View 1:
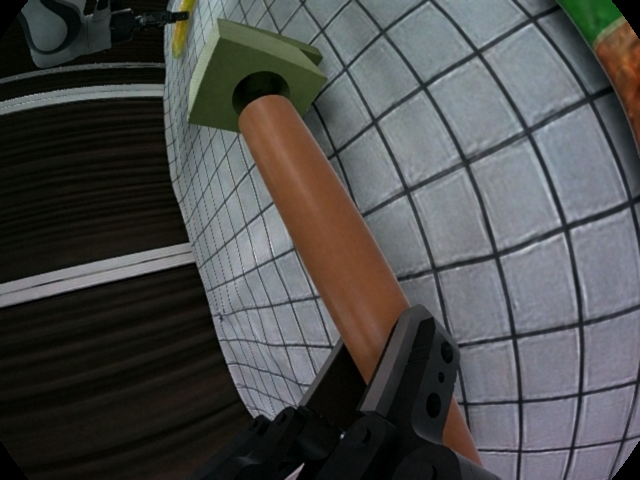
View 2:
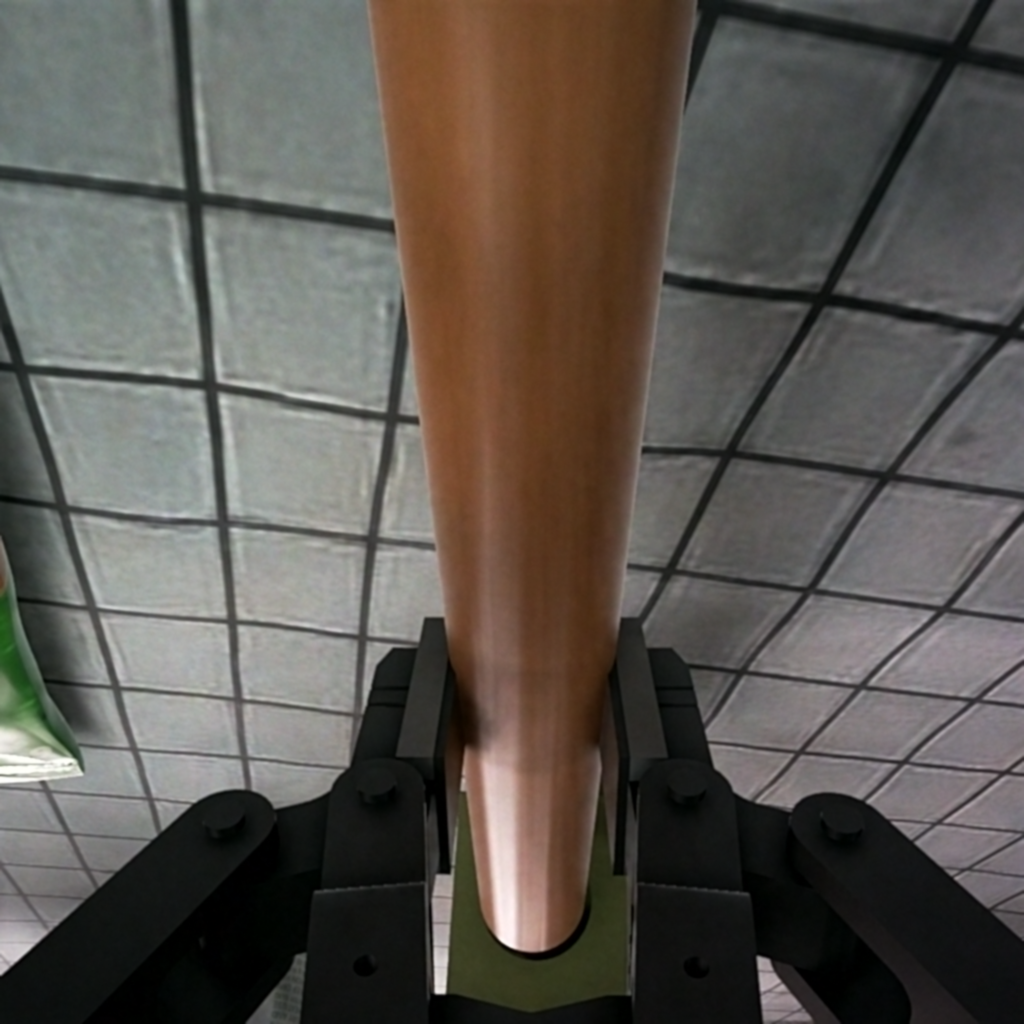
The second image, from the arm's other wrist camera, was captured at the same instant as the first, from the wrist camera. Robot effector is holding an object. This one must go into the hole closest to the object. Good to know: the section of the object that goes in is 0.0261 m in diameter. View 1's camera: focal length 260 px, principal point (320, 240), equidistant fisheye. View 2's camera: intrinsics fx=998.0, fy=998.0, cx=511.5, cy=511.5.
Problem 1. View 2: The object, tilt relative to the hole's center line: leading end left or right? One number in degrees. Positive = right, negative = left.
-7

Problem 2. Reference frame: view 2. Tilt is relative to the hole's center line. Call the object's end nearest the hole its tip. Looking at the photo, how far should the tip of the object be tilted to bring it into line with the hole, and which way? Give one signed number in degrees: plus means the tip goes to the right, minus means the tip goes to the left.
7°

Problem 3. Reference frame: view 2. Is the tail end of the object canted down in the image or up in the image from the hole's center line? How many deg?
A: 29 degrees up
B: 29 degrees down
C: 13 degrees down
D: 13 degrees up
D

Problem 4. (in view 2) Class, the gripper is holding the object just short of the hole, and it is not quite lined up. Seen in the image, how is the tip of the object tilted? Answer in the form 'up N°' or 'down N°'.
down 13°

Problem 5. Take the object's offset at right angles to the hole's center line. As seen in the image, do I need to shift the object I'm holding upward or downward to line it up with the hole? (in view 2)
upward

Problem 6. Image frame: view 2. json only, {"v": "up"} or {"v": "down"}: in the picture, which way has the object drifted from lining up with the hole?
{"v": "down"}

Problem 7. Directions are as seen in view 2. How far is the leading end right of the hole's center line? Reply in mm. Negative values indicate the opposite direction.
+1

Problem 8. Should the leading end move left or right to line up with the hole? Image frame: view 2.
left

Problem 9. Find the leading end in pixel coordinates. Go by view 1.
(265, 116)

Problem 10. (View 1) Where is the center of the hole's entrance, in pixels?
(261, 97)

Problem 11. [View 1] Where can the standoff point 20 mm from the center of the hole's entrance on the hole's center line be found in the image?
(269, 116)

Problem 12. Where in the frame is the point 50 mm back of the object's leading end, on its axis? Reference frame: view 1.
(313, 205)

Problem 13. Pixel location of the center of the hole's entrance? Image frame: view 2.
(535, 899)

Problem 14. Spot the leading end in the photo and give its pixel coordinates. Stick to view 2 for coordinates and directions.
(532, 898)

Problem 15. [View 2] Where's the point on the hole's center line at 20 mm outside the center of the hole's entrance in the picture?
(526, 893)

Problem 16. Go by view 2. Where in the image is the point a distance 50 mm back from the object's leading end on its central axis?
(533, 821)

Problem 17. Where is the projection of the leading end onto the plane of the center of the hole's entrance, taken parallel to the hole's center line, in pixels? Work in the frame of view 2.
(540, 903)

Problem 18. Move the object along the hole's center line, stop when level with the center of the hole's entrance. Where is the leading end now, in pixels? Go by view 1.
(258, 99)

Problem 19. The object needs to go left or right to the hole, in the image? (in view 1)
Right
